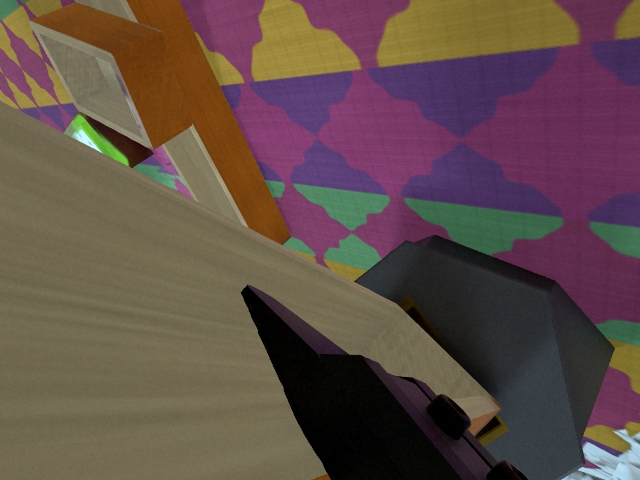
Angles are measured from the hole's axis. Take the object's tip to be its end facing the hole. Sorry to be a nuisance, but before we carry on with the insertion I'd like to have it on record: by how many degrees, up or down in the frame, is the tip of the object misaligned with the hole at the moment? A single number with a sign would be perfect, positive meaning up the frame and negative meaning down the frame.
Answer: -2.9°

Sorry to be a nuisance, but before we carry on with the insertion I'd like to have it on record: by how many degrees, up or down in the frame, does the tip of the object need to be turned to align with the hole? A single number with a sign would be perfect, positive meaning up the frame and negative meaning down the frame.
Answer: +2.9°

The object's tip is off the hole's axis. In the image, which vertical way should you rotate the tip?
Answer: Up

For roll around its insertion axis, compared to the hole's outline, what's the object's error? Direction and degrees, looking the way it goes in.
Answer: Counterclockwise 10.4°

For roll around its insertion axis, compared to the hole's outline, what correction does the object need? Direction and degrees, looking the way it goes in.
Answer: Clockwise 10.4°

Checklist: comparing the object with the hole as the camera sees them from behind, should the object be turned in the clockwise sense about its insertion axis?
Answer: Yes

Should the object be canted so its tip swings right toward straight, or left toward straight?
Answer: Left

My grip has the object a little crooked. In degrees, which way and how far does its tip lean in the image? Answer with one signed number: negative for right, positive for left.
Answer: -2.5°

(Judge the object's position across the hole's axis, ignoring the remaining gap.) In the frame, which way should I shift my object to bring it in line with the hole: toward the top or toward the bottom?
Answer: bottom
